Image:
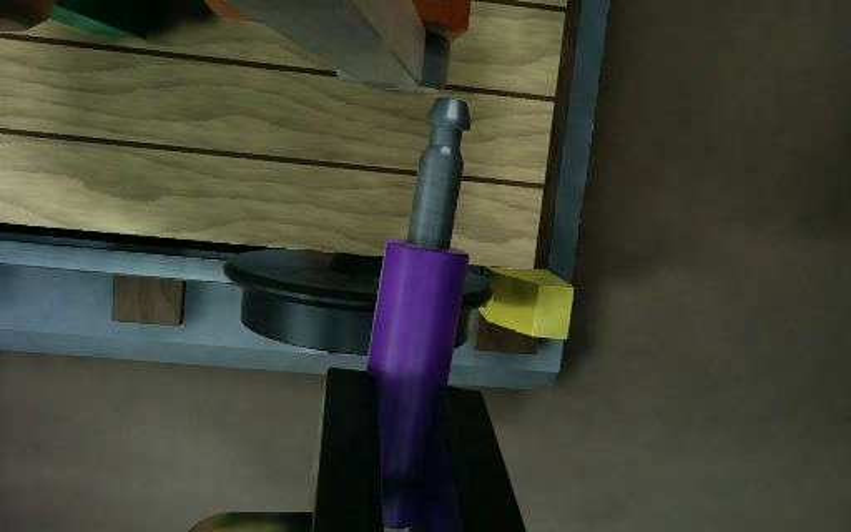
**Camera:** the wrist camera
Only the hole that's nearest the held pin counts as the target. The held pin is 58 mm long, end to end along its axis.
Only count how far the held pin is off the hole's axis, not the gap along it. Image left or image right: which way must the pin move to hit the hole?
Image left
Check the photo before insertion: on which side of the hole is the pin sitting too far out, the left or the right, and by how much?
The right, 8.3 mm
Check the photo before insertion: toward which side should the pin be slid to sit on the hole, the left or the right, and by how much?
The left, 8.3 mm
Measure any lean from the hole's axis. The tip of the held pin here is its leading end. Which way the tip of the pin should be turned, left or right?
It should be turned to the left.
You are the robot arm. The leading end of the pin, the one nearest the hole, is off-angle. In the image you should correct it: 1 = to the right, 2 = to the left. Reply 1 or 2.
2
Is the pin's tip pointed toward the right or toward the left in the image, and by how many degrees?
Toward the right, 3°
